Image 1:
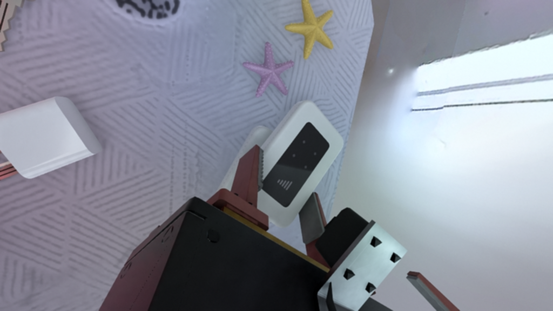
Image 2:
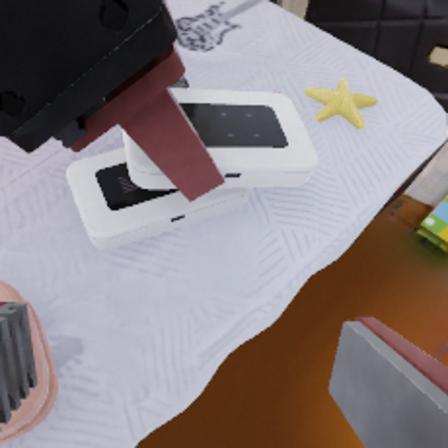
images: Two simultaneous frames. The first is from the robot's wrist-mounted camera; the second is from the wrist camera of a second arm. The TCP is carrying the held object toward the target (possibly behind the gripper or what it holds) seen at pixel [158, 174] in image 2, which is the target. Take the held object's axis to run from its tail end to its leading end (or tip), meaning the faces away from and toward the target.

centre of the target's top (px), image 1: (260, 185)
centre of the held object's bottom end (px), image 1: (288, 162)
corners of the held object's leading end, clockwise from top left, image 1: (299, 97), (336, 141), (278, 226), (227, 188)
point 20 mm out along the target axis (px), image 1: (267, 193)
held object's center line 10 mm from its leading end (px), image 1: (294, 163)
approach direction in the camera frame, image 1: [-0.36, -0.19, 0.91]
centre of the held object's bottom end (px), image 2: (214, 148)
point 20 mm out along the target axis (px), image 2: (155, 143)
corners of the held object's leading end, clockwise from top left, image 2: (118, 110), (279, 114), (311, 187), (131, 192)
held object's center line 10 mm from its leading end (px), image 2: (219, 132)
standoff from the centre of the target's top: 12.4 mm
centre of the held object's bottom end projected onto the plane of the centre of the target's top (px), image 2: (212, 167)
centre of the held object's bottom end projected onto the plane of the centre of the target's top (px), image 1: (283, 159)

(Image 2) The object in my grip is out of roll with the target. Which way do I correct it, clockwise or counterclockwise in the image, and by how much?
Counterclockwise, by 11.9°.

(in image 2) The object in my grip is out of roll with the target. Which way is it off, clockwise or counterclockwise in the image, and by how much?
Clockwise, by 11.9°.

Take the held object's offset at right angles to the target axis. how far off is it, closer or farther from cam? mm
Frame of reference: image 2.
farther, 6.1 mm

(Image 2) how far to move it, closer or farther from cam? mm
closer, 6.1 mm

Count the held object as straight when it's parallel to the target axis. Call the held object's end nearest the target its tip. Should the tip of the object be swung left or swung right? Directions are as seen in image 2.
It should be swung right.

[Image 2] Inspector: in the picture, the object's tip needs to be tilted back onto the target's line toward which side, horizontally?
Right

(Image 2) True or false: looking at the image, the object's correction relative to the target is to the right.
False

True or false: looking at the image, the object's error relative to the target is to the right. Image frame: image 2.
True

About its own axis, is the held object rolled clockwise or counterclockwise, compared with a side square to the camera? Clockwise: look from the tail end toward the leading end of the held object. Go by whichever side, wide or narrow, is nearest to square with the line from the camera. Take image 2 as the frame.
counterclockwise
